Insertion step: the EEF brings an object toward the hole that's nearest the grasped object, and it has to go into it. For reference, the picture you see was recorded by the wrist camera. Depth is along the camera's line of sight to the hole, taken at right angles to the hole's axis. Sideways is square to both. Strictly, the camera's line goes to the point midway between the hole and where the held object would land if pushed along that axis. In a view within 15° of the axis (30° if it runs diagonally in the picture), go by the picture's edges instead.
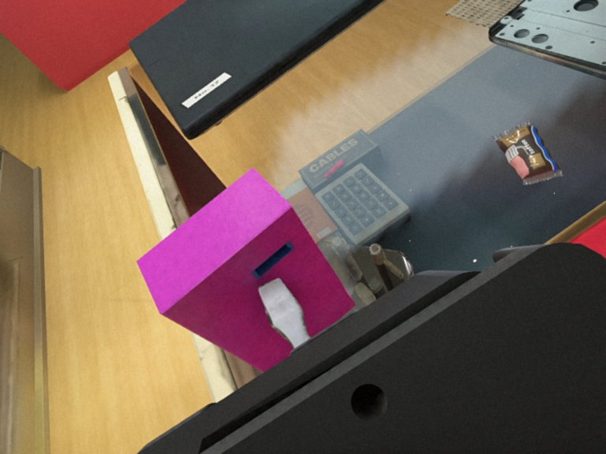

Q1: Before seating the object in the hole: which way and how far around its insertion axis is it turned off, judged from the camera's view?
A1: clockwise 6°
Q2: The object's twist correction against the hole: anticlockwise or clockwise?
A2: The twist correction is anticlockwise.
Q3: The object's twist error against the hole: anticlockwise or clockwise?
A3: The twist error is clockwise.
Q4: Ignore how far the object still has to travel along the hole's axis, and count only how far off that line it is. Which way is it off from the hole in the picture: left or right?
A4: Left
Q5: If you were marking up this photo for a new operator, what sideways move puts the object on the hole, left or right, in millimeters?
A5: Right, 7 mm
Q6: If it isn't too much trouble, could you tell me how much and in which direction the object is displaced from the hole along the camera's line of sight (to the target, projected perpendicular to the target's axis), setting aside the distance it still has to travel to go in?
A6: 7 mm away from the camera
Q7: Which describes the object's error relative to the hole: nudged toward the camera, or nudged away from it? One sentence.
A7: It's nudged away from the camera.
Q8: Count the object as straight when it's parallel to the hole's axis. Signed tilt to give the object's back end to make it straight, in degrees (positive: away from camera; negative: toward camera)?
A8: -16°
